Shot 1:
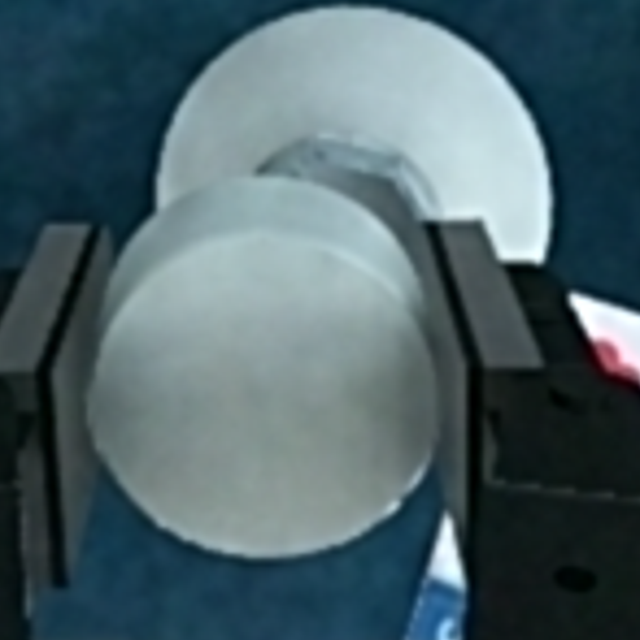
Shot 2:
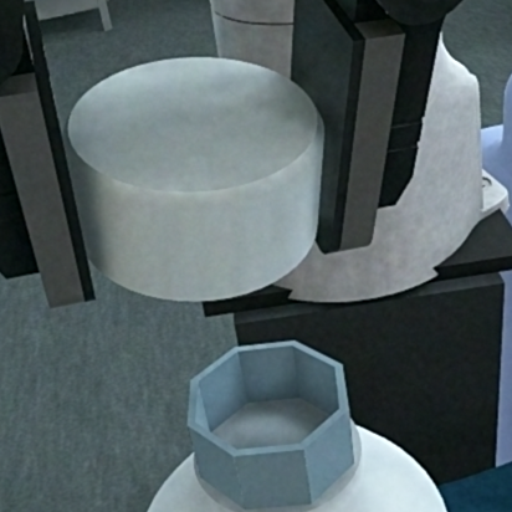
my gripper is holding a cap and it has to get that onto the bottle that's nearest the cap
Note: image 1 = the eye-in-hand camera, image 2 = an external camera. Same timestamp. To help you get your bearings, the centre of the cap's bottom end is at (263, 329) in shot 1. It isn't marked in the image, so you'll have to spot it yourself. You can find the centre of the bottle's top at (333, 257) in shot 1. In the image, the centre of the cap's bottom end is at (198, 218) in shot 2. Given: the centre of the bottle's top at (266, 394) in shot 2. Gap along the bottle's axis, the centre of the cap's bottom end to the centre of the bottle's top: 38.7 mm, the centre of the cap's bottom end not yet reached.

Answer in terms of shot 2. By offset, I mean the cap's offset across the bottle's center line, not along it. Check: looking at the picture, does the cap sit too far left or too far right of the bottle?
Too far left
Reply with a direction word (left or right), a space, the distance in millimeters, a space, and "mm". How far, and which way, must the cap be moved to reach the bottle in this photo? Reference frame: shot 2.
right 6 mm
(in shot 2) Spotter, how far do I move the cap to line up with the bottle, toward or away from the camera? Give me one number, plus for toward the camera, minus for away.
-1 mm
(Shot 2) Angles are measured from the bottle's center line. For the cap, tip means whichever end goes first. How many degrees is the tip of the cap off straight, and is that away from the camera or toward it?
9°, away from the camera
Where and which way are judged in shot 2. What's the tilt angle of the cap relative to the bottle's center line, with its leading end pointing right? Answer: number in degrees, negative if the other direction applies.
-7
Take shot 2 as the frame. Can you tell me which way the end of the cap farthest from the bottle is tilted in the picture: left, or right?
Right
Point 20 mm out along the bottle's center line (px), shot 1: (324, 290)
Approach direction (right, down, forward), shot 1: [0.16, -0.02, 0.99]
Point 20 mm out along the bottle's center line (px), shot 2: (250, 306)
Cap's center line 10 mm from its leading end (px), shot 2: (195, 163)
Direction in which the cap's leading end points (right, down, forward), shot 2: [0.02, 0.72, 0.69]
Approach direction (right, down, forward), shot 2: [0.16, 0.80, 0.57]
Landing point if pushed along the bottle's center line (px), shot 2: (236, 402)
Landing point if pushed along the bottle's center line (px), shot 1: (293, 257)
